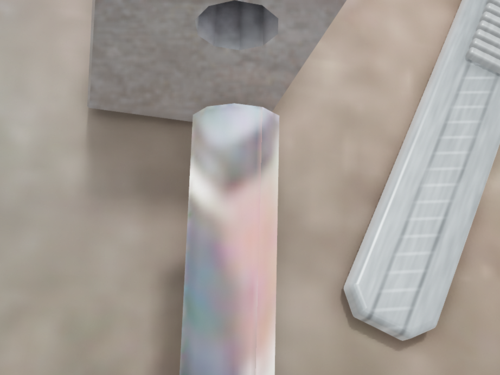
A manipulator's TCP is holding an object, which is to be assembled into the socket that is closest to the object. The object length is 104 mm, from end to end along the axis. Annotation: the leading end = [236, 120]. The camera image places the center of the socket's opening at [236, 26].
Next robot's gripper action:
Tilt the object's tail end 5.2 degrees nearer to the camera, pivoting on its leading end. Move the object 3.3 mm further from the camera. Then slide it straight in.

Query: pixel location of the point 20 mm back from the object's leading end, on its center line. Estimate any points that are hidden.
[232, 241]

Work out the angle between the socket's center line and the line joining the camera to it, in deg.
55.4 degrees

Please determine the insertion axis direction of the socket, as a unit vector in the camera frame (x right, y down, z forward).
[0.03, -0.95, 0.32]

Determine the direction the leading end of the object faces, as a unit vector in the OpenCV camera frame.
[0.04, -0.97, 0.23]

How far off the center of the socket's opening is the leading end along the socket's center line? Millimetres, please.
19.9 mm

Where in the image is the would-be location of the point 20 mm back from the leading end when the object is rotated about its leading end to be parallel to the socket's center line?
[232, 238]

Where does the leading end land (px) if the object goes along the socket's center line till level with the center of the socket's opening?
[240, 15]
